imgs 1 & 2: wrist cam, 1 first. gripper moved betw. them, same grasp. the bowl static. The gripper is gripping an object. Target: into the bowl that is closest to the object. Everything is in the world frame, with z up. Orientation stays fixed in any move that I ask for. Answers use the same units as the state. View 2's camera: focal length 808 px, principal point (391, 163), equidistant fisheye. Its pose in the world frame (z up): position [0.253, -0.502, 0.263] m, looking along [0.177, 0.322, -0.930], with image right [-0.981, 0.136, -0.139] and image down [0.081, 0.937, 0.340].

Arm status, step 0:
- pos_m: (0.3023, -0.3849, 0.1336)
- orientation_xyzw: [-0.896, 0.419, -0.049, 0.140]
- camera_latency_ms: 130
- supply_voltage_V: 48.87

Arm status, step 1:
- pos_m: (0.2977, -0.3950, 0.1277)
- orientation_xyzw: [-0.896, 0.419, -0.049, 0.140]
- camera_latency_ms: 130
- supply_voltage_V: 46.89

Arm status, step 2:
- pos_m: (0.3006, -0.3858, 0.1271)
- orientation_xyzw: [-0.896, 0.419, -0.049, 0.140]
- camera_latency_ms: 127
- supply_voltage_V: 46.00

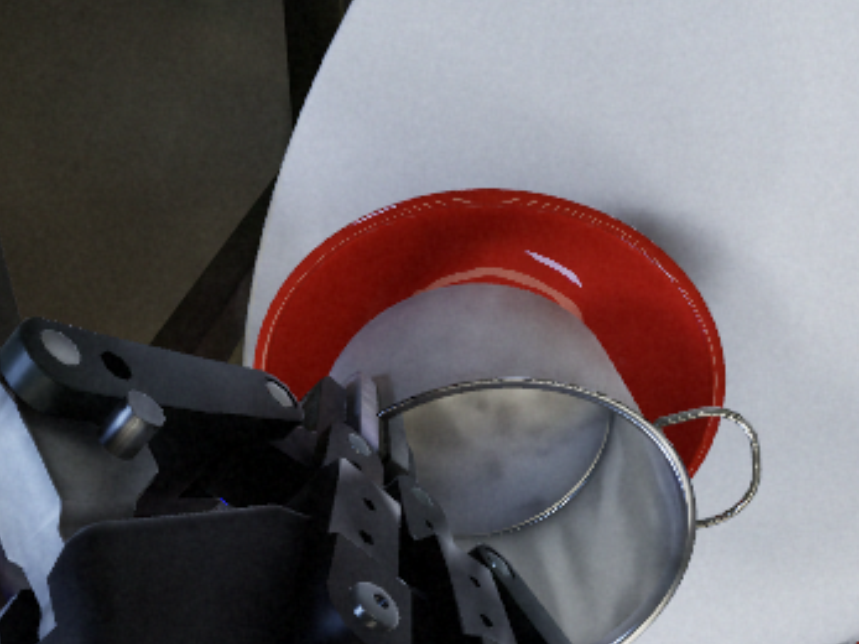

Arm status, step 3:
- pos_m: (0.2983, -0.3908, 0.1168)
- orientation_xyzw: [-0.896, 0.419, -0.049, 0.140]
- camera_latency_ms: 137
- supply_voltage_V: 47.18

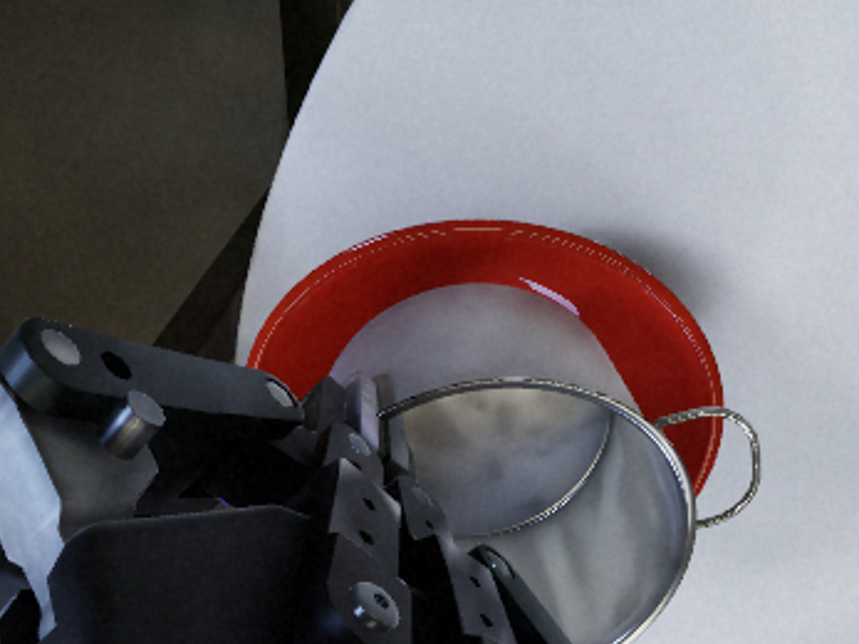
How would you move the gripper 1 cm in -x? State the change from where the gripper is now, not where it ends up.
(-0.0100, 0.0000, 0.0000)
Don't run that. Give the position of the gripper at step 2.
(0.3006, -0.3858, 0.1271)
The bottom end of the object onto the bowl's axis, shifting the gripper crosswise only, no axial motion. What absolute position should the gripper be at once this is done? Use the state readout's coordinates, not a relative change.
(0.2980, -0.3692, 0.1168)
